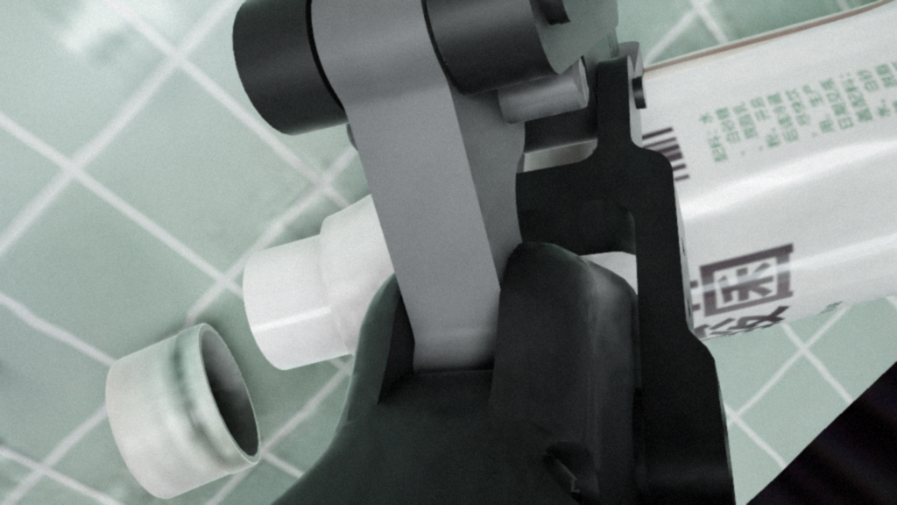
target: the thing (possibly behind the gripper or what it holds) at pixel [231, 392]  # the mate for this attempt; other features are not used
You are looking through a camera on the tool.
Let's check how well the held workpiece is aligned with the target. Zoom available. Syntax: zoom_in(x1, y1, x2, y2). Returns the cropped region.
zoom_in(40, 135, 410, 505)
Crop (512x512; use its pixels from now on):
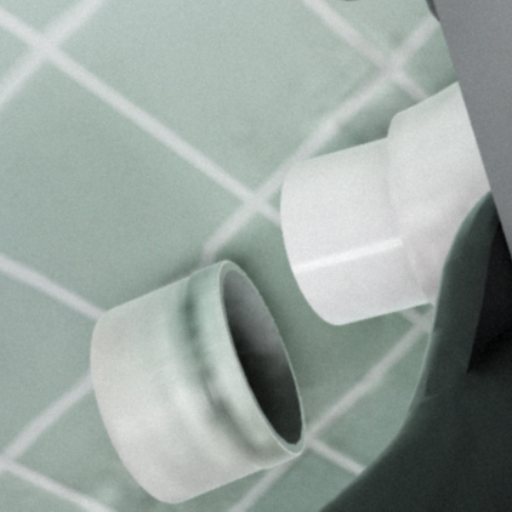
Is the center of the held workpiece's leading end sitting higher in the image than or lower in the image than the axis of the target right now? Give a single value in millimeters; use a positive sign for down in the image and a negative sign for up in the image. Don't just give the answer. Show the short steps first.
Leading end at (323, 242), target at (264, 356)
Gap along the axis ≈ 17.9 mm
Pushed straight in, it lands at (227, 281)
Its miss has a component of 83.5 px up in the image
Scale that way ≈ 5.58 px/mm
Offset = 83.5 / 5.58 = 15.0 mm
=> -15.0
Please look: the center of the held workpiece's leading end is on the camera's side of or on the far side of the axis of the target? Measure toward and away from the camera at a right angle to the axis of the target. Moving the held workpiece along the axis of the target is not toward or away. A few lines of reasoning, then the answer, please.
Leading end at (323, 242), target at (264, 356)
Gap along the axis ≈ 17.9 mm
Pushed straight in, it lands at (227, 281)
Its miss has a component of 7.2 px towards the camera
Scale that way ≈ 1.39 px/mm
Offset = 7.2 / 1.39 = 5.2 mm
=> camera's side
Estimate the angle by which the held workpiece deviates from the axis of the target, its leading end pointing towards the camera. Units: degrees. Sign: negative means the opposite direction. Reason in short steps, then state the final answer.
If it were straight, the held workpiece would be seen about 82° from end-on
It's seen about 66° from end-on
Its tail end leans 82 - 66 = 16° towards the camera, so its leading end points away from the camera
=> -16
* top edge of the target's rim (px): (230, 269)
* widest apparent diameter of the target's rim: 187 px
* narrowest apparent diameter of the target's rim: 46 px
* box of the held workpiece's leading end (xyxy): [280, 161, 360, 325]
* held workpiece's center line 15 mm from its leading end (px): (401, 221)
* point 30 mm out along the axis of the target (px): (419, 291)
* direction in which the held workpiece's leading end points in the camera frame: [-0.96, 0.26, 0.14]
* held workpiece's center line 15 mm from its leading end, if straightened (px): (402, 210)
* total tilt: 17 deg
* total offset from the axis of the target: 15.8 mm
